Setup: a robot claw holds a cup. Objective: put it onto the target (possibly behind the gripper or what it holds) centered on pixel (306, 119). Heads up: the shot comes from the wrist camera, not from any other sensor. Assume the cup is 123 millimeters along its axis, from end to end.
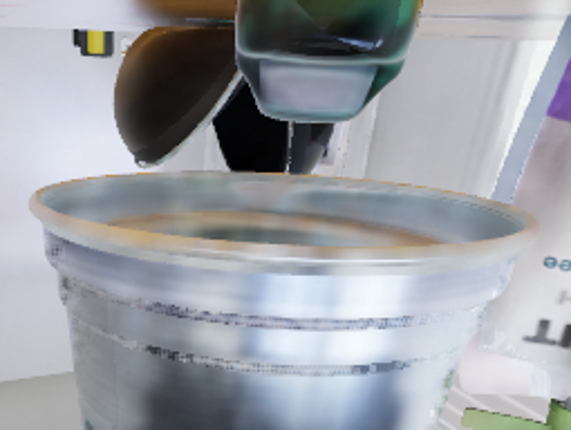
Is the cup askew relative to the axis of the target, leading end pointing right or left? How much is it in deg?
1° left
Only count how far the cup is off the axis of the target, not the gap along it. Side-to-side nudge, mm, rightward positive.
5.0 mm
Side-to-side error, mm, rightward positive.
-5.0 mm
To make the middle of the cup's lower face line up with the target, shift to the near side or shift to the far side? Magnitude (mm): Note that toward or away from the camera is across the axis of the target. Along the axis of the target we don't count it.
Hard to tell from this view: somewhere between 4.0 mm to the near side and 15.0 mm to the far side. A closer look or another angle would help.
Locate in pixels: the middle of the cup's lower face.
(270, 195)
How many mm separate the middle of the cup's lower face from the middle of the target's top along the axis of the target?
14.5 mm
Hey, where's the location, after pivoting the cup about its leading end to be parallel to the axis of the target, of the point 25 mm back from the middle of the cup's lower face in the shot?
(255, 312)
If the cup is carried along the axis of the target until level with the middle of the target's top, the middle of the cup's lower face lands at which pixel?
(279, 117)
